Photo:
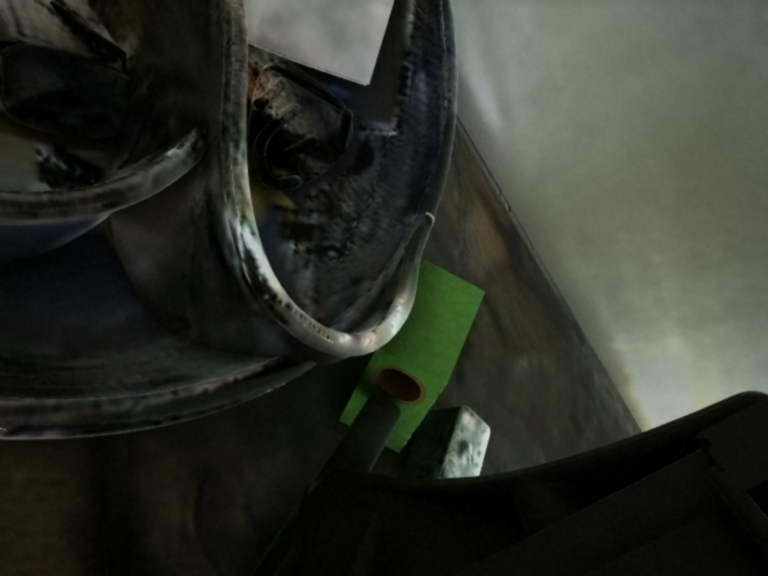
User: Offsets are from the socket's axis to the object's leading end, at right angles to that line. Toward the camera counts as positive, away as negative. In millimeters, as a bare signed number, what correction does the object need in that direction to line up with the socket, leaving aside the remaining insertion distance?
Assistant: 9.3
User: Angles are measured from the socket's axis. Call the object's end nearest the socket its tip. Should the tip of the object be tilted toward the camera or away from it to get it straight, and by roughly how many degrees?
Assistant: Away from the camera, 4°
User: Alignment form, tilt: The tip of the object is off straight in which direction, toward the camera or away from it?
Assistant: The tip is off straight by 4° toward the camera.
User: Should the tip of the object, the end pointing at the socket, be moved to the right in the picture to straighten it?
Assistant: No
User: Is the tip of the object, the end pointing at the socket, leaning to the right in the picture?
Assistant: Yes
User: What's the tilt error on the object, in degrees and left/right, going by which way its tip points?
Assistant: 5° right
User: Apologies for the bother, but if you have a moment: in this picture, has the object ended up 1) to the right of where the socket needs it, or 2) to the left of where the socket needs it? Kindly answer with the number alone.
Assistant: 2
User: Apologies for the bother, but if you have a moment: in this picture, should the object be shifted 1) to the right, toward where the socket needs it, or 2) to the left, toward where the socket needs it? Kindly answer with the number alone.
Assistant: 1
